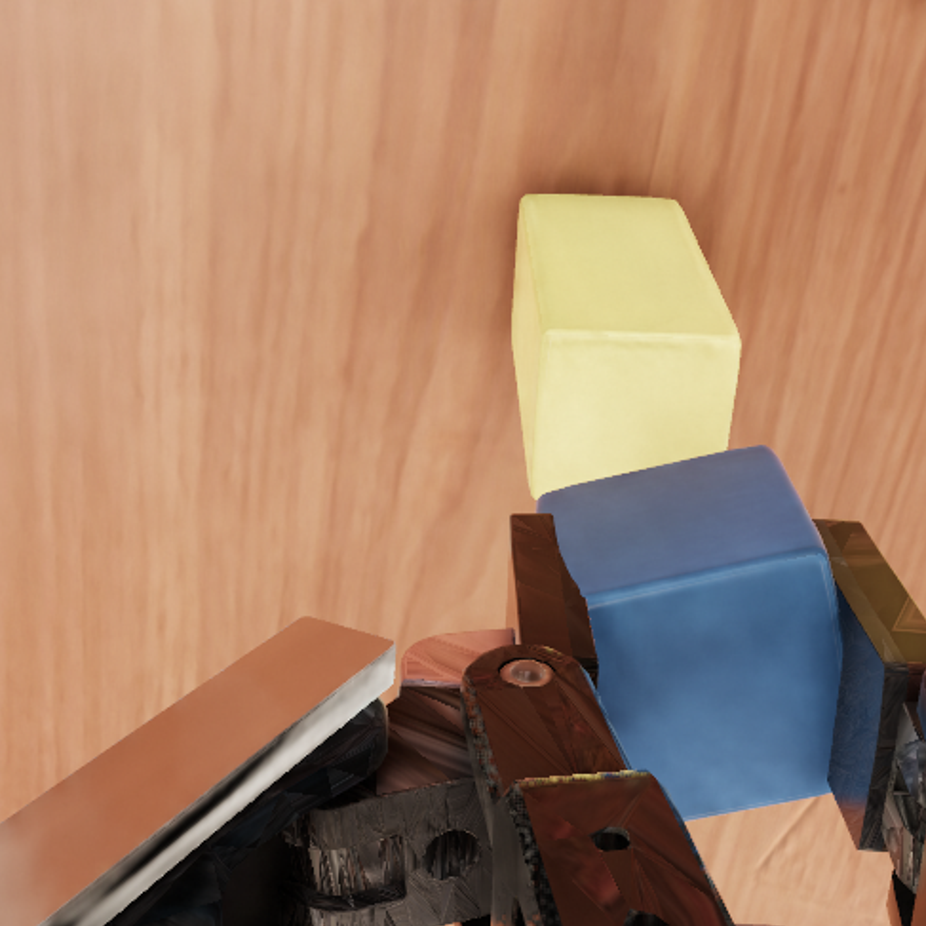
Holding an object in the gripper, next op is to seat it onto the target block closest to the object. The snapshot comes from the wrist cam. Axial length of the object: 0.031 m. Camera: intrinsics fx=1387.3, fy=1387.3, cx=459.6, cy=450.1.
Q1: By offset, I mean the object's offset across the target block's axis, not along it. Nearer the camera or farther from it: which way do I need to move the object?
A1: Nearer the camera.
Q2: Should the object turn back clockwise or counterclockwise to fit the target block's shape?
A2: clockwise
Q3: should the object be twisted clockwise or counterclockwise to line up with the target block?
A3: clockwise
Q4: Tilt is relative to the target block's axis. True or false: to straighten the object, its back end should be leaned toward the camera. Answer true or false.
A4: false
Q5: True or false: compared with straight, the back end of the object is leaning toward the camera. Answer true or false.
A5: true
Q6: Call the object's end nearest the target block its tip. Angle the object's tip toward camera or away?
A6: toward
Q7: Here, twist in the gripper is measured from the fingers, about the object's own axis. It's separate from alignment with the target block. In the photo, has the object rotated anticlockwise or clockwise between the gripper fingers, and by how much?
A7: It has rotated 15° anticlockwise between the fingers.
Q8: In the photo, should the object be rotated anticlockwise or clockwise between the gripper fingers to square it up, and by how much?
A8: It should be rotated 15° clockwise between the fingers.
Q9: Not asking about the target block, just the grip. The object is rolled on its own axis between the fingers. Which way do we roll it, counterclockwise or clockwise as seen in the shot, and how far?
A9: Clockwise, 15°
